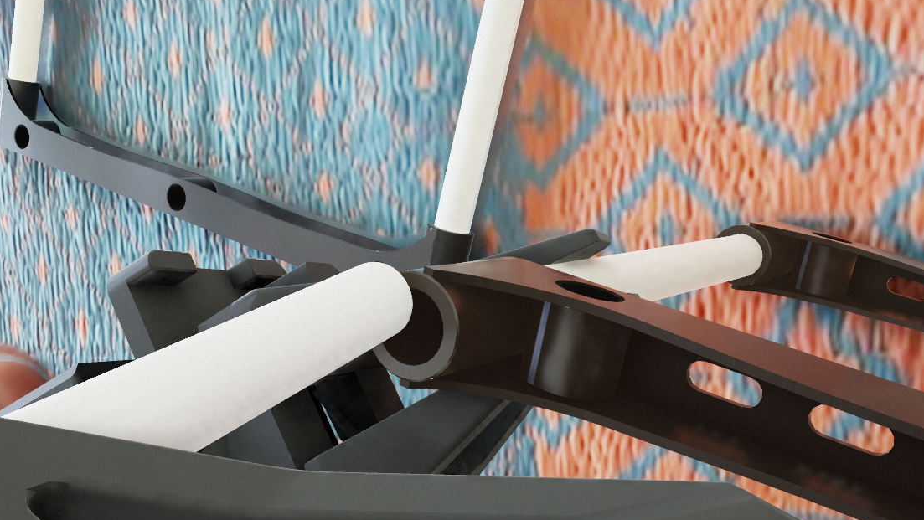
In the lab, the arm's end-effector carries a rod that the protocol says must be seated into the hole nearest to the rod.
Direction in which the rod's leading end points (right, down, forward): [0.40, -0.21, 0.89]
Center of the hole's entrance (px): (410, 326)
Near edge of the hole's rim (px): (443, 320)
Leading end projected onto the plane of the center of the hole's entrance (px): (388, 298)

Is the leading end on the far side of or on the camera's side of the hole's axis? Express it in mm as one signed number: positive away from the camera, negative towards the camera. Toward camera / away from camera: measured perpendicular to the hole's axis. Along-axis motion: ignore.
4

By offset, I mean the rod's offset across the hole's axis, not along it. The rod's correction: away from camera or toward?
Toward the camera.

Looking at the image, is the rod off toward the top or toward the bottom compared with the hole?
It's off toward the top of the image.

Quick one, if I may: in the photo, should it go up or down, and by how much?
Down, 6 mm
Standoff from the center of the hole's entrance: 3 mm
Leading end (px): (377, 300)

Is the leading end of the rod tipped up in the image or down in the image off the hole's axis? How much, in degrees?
Up, 9 degrees
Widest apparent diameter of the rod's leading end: 77 px
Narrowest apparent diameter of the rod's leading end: 67 px

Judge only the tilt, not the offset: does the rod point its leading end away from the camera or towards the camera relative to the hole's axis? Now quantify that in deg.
Away, 9 degrees

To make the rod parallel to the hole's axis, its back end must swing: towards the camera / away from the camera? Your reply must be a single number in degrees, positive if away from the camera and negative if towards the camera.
9
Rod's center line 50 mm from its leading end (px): (211, 383)
